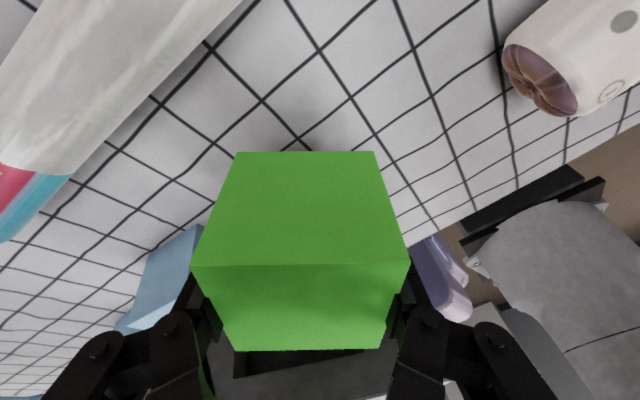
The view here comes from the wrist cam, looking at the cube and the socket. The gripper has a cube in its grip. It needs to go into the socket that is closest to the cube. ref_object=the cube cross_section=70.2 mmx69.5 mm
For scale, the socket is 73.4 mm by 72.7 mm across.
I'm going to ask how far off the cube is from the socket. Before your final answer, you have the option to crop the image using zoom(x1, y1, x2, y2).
zoom(90, 50, 440, 400)
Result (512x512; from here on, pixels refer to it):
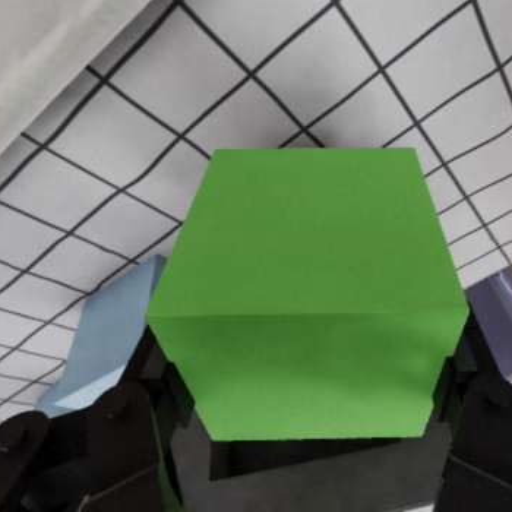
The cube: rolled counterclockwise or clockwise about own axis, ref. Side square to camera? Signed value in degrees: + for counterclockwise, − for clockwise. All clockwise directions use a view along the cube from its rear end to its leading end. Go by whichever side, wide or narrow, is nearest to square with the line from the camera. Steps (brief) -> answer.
Across its leading end, its midline runs from (231, 347) to (406, 344)
Square to the camera, that would run from (230, 351) to (405, 339)
So it's rolled about 3° clockwise
=> -3
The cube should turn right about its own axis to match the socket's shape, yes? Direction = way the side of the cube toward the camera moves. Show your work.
Across its leading end, its midline runs from (231, 347) to (406, 344)
Matched to the socket, that would run from (229, 359) to (403, 332)
So it's rolled about 9° left
=> yes
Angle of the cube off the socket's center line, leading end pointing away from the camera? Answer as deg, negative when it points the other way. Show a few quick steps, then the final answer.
If it were straight, the cube would be seen about 25° from end-on
It's seen about 31° from end-on
Its rear end leans 31 - 25 = 6° away from the camera, so its leading end points toward the camera
=> -6
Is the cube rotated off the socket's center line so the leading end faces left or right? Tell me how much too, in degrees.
2° left
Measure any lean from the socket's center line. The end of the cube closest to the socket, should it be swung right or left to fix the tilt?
It should be swung right.
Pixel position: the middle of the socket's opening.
(297, 367)
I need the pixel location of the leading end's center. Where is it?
(319, 345)
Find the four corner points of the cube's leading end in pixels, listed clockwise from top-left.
(245, 279), (394, 277), (422, 437), (211, 441)
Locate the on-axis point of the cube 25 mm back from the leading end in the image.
(317, 307)
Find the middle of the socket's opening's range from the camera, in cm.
18.3 cm
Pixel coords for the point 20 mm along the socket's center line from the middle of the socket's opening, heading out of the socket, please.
(293, 347)
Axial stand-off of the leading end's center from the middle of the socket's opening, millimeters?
21.7 mm
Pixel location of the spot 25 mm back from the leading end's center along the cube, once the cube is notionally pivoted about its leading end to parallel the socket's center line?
(316, 313)
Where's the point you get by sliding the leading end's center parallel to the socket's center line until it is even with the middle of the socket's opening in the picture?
(321, 367)
